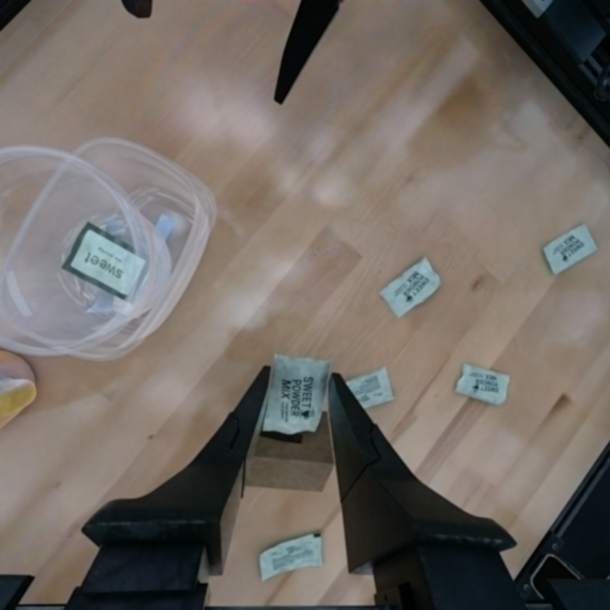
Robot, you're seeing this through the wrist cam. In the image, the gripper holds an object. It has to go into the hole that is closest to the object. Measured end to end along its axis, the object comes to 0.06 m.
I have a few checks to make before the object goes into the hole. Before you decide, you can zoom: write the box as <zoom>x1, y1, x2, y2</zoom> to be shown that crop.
<zoom>240, 330, 380, 470</zoom>
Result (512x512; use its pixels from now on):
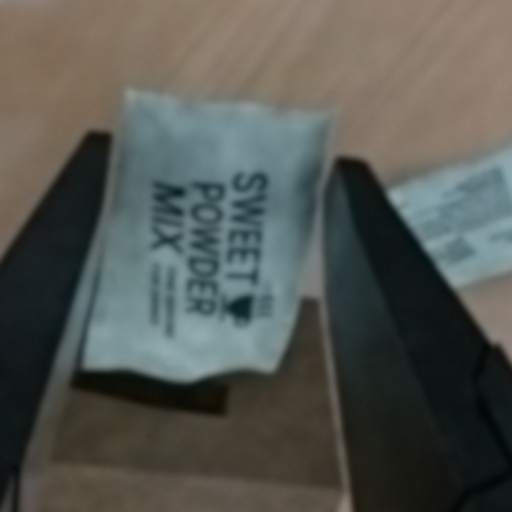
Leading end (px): (179, 373)
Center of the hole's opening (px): (139, 389)
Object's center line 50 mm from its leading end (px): (226, 152)
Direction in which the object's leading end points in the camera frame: [-0.17, 0.89, 0.41]
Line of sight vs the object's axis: 35°
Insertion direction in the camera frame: [-0.20, 0.88, 0.43]
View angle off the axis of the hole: 33°
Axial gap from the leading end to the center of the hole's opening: 10.1 mm
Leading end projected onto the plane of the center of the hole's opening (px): (169, 408)
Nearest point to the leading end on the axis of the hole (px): (147, 353)
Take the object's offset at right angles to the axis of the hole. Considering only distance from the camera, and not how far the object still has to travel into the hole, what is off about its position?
It is too close to the camera
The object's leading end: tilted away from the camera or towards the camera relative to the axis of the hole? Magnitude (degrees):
Towards, 1°
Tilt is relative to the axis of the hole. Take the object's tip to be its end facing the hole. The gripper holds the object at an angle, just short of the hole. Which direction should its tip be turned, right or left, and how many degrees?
Left, 2 degrees
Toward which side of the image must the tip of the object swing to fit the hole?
Left
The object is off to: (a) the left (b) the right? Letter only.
b
